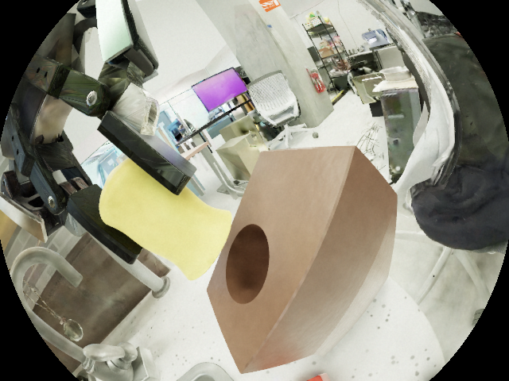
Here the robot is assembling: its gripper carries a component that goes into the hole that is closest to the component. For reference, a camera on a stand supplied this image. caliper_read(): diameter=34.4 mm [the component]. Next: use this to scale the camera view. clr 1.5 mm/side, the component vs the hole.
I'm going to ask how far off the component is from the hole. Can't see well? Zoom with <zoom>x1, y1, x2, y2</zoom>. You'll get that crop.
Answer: <zoom>50, 71, 360, 381</zoom>
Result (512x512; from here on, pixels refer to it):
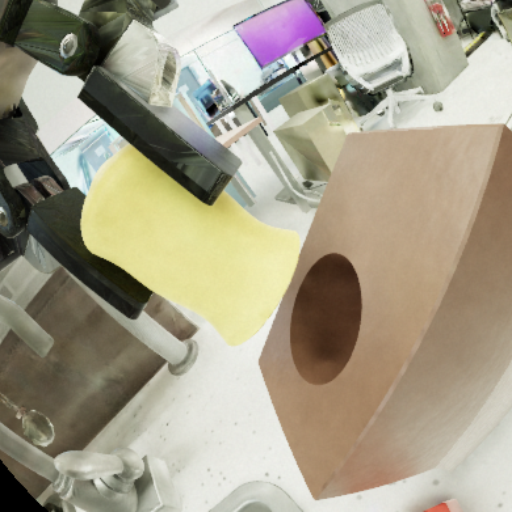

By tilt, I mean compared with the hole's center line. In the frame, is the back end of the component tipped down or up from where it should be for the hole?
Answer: up

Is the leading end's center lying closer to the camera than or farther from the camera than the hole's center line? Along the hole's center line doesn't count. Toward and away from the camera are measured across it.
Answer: farther

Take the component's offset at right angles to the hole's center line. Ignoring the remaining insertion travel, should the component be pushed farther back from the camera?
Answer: No.
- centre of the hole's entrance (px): (319, 318)
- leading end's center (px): (259, 287)
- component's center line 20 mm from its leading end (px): (193, 244)
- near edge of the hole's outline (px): (360, 326)
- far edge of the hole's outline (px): (292, 311)
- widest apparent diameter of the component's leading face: 132 px
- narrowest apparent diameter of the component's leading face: 43 px
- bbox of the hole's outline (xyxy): [290, 253, 361, 385]
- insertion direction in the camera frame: [0.83, 0.34, 0.44]
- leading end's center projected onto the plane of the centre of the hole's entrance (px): (319, 300)
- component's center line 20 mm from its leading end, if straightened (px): (184, 265)
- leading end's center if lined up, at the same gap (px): (258, 305)
